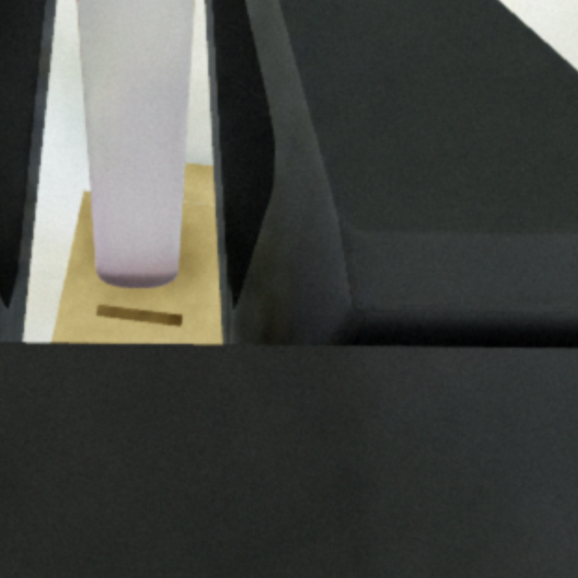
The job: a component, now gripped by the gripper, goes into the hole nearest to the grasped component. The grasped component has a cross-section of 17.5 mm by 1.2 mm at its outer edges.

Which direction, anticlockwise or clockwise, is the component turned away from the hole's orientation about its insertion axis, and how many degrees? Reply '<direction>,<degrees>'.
anticlockwise,8
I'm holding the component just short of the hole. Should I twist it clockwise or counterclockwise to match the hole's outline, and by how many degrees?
Clockwise, 8 degrees.
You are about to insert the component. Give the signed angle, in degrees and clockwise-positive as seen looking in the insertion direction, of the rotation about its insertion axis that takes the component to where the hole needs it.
+8°
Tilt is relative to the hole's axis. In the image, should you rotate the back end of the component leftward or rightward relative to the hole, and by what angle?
Leftward, 7°
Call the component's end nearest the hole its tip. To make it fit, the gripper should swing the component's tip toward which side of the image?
Right
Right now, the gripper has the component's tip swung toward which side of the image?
Left
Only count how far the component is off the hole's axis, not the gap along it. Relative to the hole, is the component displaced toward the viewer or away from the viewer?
Away from the viewer
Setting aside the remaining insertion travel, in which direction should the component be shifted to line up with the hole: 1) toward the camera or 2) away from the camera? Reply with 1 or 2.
1
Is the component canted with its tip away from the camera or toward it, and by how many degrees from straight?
Tip toward the camera, 6°
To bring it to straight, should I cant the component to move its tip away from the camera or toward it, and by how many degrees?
Tip away from the camera, 6°
